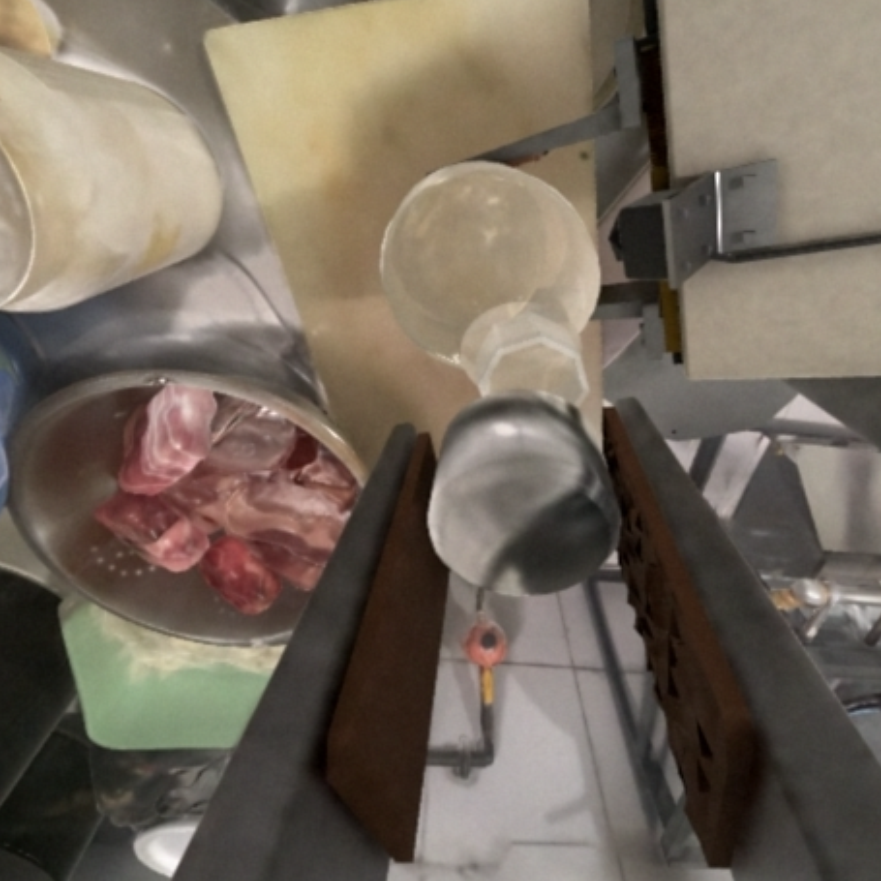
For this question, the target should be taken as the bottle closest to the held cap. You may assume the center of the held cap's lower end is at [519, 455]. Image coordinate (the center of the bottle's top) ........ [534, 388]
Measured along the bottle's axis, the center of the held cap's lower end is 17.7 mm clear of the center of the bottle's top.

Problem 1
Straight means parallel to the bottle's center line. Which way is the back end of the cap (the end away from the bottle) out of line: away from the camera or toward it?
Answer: Away from the camera
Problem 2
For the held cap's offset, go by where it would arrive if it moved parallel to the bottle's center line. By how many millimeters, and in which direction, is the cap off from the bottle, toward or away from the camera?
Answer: 3.5 mm away from the camera
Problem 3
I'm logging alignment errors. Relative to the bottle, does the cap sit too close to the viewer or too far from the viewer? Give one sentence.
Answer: It sits too far from the viewer.
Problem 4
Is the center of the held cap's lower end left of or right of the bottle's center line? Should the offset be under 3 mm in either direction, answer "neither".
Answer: left
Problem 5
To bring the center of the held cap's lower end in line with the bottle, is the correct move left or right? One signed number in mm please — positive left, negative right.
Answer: -6.4
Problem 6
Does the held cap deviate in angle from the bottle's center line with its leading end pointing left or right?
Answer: right
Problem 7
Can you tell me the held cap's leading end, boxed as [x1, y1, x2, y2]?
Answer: [441, 388, 600, 512]
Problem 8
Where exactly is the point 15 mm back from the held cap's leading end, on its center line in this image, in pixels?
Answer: [522, 517]
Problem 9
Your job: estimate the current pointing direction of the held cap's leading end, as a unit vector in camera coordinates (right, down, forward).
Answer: [0.05, -0.49, 0.87]
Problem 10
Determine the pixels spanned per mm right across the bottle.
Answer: 4.6
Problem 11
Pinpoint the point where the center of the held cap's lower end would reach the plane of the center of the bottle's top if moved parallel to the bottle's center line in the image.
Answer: [510, 409]
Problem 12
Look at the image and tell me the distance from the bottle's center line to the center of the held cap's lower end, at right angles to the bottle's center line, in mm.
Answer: 7.3
